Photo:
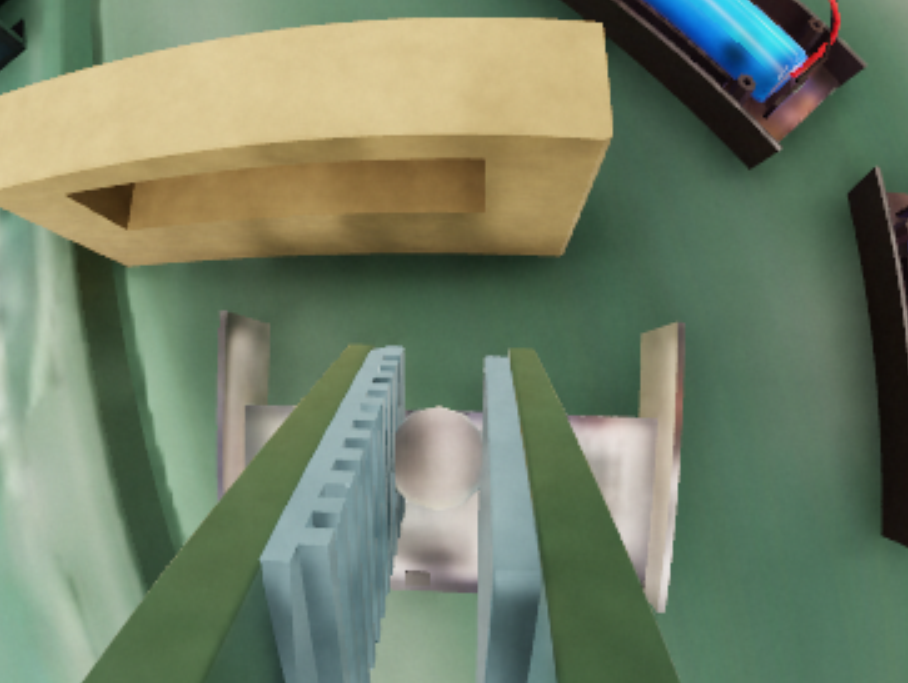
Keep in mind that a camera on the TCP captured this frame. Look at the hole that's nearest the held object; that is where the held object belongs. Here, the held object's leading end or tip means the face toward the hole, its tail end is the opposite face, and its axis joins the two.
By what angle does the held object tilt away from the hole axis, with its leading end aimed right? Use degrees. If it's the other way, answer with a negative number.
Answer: -1
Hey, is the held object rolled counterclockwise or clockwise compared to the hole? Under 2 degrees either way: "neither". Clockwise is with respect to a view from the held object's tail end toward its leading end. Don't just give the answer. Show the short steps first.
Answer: Across its leading end, its midline runs from (243, 318) to (664, 328)
Matched to the hole, that would run from (244, 318) to (665, 328)
So it's rolled about 1° clockwise
Final answer: neither
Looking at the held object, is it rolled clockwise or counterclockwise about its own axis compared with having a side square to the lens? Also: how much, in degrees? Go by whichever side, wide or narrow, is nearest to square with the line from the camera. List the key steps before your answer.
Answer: Across its leading end, its midline runs from (243, 318) to (664, 328)
Square to the camera, that would run from (240, 317) to (661, 329)
So it's rolled about 3° counterclockwise
Final answer: counterclockwise, 3 degrees
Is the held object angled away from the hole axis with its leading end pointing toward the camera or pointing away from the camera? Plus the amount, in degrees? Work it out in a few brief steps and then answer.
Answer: If it were straight, the held object would be seen about 79° from end-on
It's seen about 83° from end-on
Its tail end leans 83 - 79 = 4° away from the camera, so its leading end points toward the camera
Final answer: toward, 4 degrees
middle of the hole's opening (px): (270, 194)
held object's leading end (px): (451, 319)
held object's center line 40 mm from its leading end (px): (443, 567)
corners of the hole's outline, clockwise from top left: (63, 194), (484, 158), (485, 212), (127, 230)
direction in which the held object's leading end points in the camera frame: [0.03, -1.00, -0.07]
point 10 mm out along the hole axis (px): (264, 250)
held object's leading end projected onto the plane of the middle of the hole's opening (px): (454, 197)
